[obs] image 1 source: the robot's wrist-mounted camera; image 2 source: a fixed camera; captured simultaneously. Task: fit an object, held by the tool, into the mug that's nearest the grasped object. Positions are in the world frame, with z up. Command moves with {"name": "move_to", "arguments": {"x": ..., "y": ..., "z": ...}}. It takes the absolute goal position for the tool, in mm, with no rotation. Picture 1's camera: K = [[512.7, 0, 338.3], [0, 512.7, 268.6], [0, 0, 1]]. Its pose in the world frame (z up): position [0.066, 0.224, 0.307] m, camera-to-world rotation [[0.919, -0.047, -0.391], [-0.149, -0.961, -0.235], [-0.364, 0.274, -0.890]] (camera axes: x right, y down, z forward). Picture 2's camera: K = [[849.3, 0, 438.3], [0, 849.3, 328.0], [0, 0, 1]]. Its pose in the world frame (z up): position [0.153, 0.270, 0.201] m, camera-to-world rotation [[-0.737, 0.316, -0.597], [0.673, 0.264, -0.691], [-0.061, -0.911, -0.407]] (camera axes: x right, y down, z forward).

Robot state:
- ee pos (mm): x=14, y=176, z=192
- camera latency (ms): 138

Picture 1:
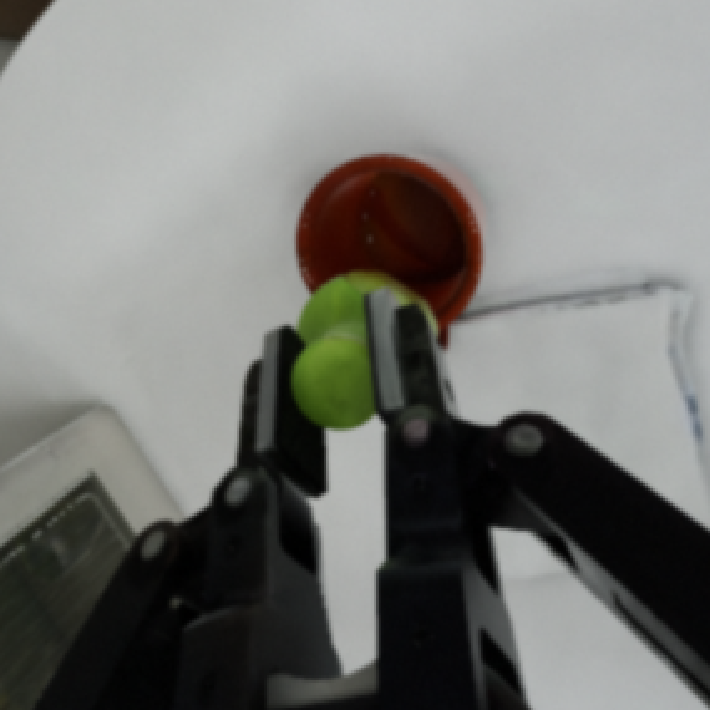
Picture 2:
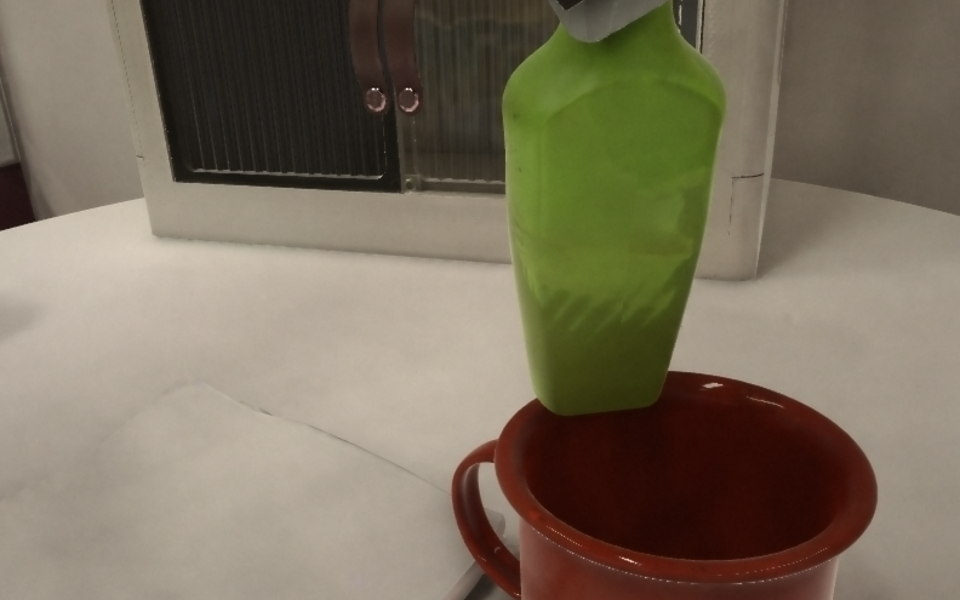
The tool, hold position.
{"name": "move_to", "arguments": {"x": 14, "y": 176, "z": 192}}
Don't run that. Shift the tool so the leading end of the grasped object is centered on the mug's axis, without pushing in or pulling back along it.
{"name": "move_to", "arguments": {"x": 8, "y": 197, "z": 192}}
